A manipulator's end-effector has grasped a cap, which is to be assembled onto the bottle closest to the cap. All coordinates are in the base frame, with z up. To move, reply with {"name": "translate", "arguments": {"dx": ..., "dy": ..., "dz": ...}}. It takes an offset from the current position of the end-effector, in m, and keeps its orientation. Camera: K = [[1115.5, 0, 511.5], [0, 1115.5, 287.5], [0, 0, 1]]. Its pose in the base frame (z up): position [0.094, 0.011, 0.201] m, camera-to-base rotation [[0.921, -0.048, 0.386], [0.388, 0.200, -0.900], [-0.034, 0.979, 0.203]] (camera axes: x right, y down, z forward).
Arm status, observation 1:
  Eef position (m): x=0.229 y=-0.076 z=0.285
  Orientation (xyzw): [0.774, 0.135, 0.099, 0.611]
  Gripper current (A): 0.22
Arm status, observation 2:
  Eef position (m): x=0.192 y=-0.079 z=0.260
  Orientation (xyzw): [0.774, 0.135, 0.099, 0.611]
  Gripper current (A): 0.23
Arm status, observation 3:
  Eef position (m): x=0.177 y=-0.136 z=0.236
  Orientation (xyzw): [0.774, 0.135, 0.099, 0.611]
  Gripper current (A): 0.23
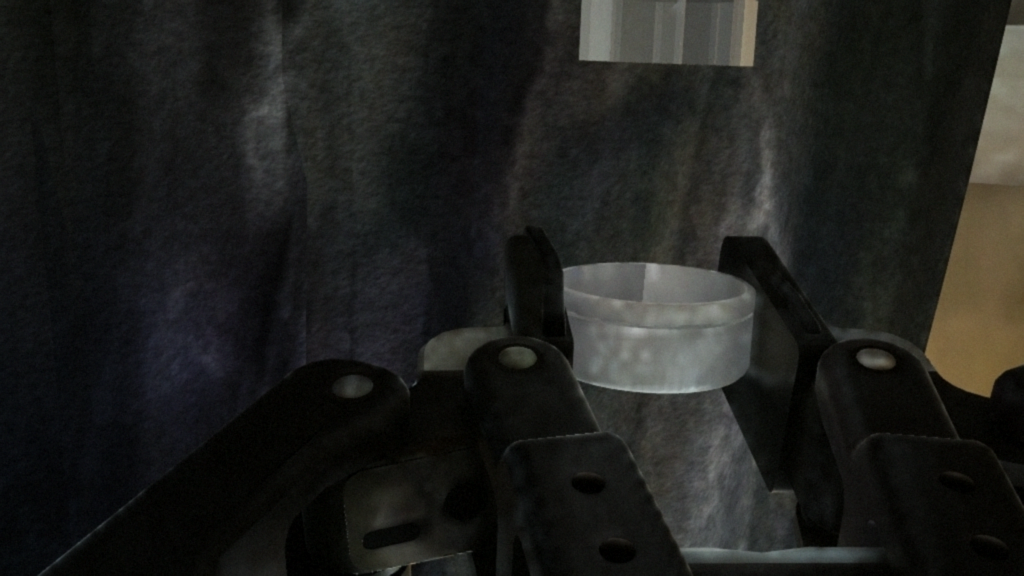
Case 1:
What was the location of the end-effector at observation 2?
x=0.192 y=-0.079 z=0.260

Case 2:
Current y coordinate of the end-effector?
-0.136
